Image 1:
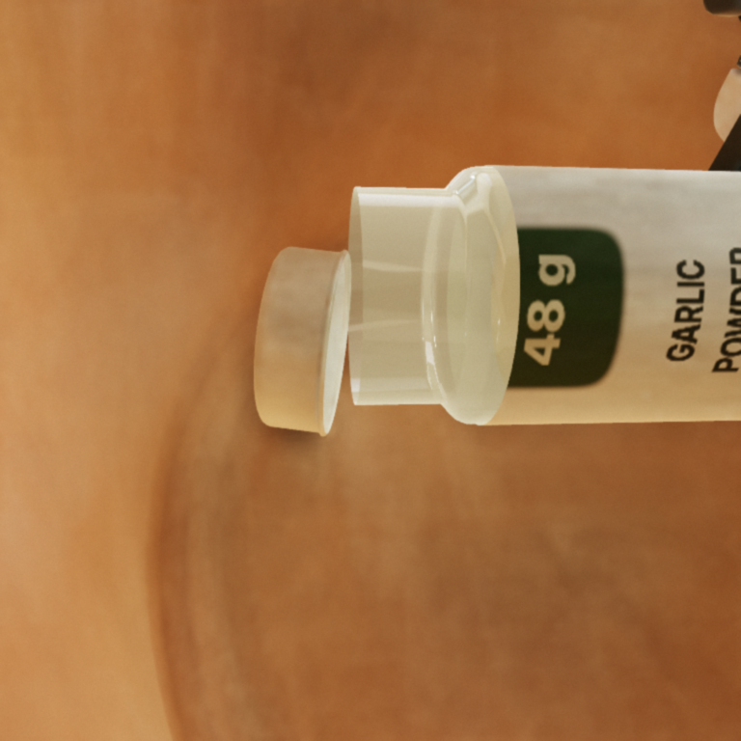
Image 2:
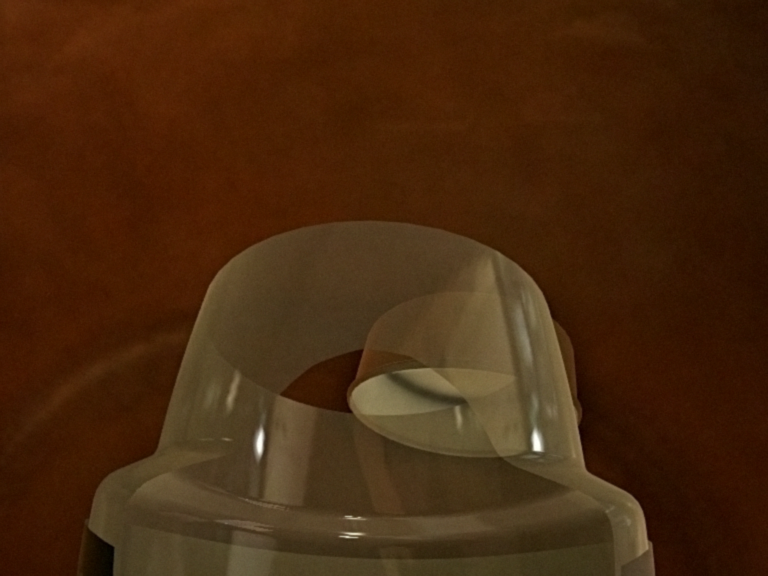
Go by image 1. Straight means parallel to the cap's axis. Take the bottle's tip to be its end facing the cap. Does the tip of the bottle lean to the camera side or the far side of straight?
It leans to the camera side, by 8°.
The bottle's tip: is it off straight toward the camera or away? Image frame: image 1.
Toward, by 8°.
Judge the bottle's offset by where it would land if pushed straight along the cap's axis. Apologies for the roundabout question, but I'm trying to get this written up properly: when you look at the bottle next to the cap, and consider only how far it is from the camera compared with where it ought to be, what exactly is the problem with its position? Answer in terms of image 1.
It's too close to the camera
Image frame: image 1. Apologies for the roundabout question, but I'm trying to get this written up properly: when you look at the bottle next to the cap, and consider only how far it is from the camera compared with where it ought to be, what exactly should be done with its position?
Move it farther from the camera
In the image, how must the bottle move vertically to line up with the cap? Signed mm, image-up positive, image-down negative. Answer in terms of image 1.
-9.0 mm
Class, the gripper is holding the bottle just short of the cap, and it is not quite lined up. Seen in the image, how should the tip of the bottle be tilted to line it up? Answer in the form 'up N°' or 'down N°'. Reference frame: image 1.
up 7°
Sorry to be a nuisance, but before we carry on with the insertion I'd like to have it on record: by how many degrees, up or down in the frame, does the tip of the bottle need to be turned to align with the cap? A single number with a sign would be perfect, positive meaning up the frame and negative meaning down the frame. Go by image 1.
+7°
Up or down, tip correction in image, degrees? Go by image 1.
Up 7°
